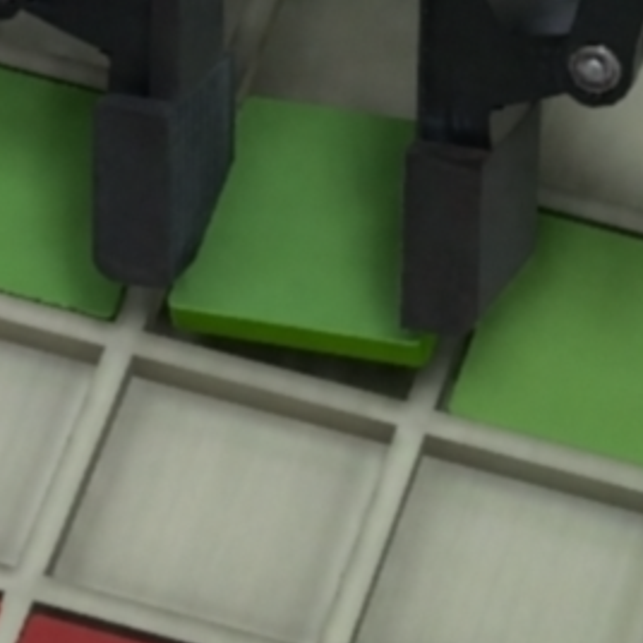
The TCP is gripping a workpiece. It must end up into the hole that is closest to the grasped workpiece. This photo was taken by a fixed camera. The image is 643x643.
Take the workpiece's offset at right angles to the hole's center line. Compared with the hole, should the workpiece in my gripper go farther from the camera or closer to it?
It should go farther from the camera.

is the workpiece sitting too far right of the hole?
yes

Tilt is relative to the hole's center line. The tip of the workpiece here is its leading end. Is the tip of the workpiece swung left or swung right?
It's swung right.
